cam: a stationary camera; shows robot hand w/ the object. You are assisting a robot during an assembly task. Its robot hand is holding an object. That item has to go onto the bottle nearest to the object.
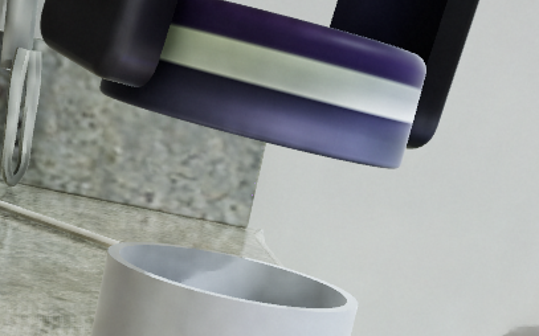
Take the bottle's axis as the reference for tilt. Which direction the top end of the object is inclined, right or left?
It is inclined to the right.
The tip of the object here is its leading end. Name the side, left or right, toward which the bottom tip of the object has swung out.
left
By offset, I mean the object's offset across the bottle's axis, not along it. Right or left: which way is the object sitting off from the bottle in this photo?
left
